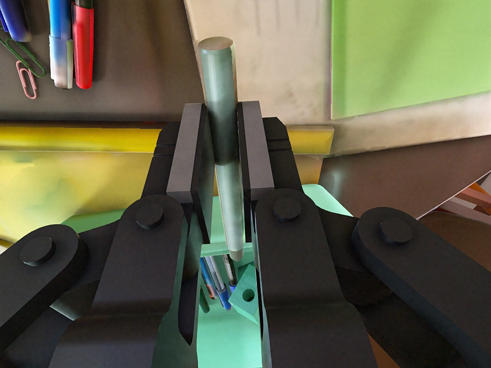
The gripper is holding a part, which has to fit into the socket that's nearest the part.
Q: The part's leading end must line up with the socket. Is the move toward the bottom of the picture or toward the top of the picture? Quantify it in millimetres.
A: Up, 2 mm
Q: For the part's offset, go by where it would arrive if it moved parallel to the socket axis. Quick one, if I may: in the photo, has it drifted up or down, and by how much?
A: Down, 2 mm
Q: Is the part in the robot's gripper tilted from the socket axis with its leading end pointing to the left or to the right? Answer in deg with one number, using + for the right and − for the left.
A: -7
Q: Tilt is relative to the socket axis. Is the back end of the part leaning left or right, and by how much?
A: Right, 7°
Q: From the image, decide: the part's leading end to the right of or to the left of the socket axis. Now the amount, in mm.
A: Right, 6 mm
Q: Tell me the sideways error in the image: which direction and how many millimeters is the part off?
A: Right, 6 mm
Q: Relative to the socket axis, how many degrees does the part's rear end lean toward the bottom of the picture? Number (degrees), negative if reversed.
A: -7
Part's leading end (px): (237, 260)
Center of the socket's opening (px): (248, 295)
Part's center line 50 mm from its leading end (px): (231, 204)
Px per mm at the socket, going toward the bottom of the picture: 1.3
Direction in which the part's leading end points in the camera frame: [0.02, 0.68, 0.73]
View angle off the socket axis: 15 deg
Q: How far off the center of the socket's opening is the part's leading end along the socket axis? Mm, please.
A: Can't tell exactly from this far: probably 66 to 91 mm. A closer look would help.
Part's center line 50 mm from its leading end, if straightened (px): (216, 218)
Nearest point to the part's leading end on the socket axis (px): (227, 257)
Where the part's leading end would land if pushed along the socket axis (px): (255, 297)
